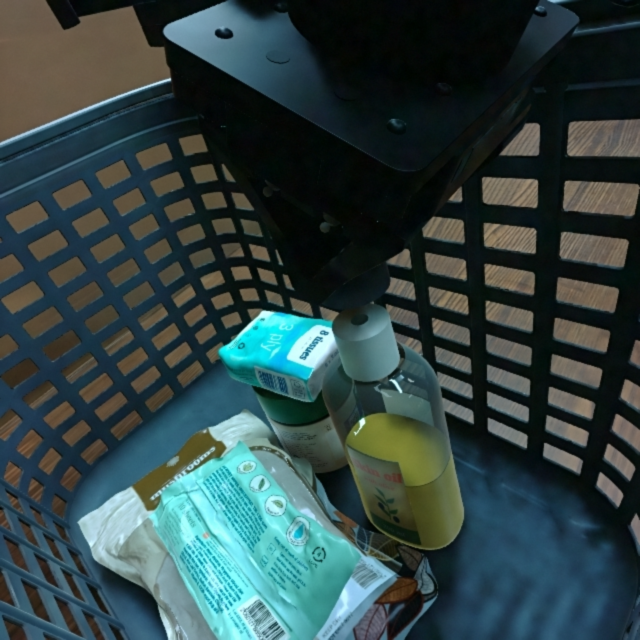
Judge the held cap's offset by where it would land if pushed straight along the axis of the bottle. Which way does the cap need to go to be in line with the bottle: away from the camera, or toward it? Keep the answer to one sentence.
It needs to go toward the camera.

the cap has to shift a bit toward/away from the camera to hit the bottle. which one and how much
toward, 4.8 mm

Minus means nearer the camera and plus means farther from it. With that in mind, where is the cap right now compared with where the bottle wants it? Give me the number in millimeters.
+4.8 mm

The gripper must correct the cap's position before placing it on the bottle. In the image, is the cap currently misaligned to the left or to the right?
To the right

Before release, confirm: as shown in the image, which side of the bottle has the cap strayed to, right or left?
Right
